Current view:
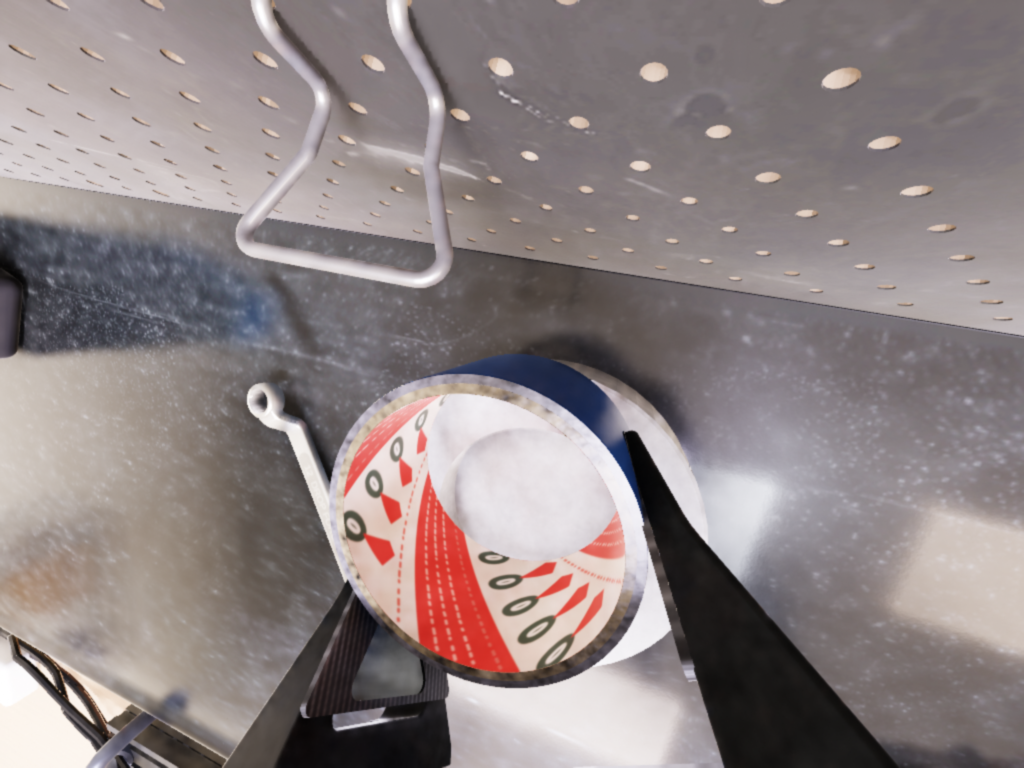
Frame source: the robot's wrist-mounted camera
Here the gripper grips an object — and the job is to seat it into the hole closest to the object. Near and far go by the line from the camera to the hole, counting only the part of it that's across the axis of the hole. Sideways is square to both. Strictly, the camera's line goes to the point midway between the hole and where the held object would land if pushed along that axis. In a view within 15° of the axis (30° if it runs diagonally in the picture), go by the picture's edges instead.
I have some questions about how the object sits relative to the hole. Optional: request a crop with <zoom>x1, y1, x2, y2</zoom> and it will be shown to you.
<zoom>240, 110, 860, 730</zoom>
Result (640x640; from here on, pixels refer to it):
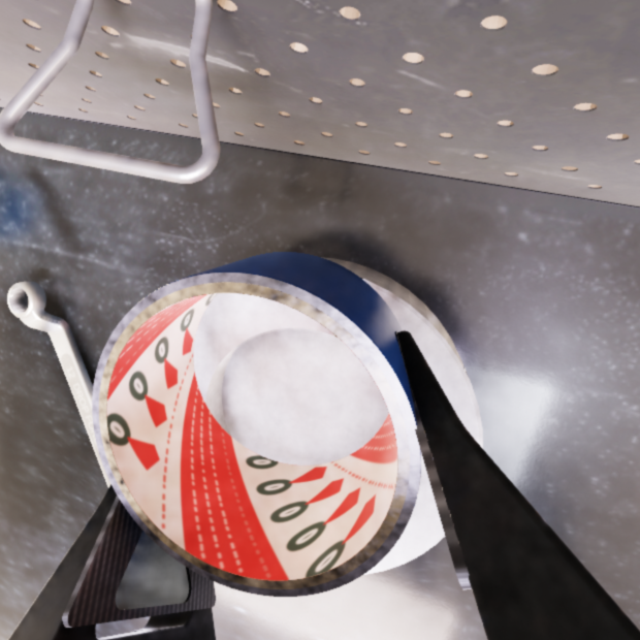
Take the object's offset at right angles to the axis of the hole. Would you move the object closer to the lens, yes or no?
No
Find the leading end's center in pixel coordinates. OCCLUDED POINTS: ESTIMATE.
x=287, y=369
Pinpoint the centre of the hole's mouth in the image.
x=300, y=430
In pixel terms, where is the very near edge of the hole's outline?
x=349, y=343
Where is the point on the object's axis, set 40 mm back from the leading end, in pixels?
x=249, y=426
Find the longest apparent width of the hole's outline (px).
217 px
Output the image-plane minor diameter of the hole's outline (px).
185 px
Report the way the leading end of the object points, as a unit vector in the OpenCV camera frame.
[0.27, -0.17, 0.95]
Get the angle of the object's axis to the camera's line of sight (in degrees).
26 degrees
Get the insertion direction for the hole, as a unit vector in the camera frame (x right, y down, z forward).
[0.28, -0.17, 0.95]
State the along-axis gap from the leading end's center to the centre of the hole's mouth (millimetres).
13.8 mm
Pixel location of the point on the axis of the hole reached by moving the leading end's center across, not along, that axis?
x=292, y=449
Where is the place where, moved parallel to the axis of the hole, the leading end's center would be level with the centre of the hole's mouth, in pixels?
x=297, y=355
